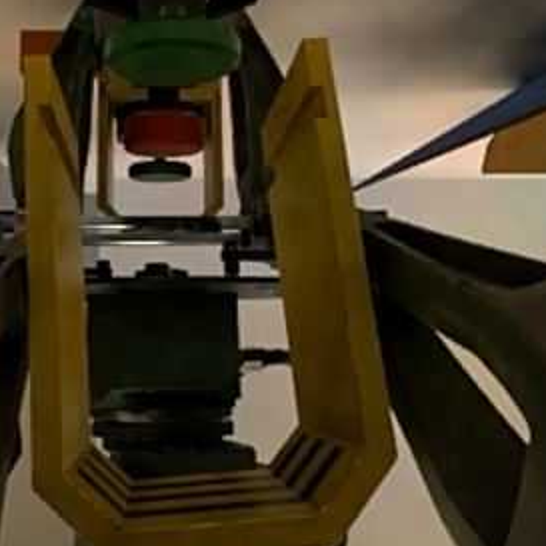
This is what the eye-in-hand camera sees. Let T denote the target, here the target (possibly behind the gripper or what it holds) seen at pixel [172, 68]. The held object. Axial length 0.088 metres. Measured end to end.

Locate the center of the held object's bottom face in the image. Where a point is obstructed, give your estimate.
x=172, y=98
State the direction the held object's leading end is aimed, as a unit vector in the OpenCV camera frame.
[-0.08, -0.96, 0.28]
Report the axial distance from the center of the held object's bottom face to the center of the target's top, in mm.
8
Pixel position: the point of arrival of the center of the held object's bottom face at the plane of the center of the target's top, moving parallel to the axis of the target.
x=171, y=63
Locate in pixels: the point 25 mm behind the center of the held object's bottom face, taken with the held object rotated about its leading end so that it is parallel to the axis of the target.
x=173, y=207
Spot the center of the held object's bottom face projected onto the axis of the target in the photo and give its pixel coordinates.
x=173, y=103
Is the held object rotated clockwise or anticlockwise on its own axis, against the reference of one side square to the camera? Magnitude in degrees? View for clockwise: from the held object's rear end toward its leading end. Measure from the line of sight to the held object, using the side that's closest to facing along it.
4° clockwise
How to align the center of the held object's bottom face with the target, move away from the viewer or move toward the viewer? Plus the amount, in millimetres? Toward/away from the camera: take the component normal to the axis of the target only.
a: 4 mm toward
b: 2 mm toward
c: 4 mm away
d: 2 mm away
c
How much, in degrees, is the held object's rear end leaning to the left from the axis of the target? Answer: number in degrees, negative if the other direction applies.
-4
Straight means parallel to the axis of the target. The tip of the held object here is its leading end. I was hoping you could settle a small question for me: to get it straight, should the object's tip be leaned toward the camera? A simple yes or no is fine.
Yes
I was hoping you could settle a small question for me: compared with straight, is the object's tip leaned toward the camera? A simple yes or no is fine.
No
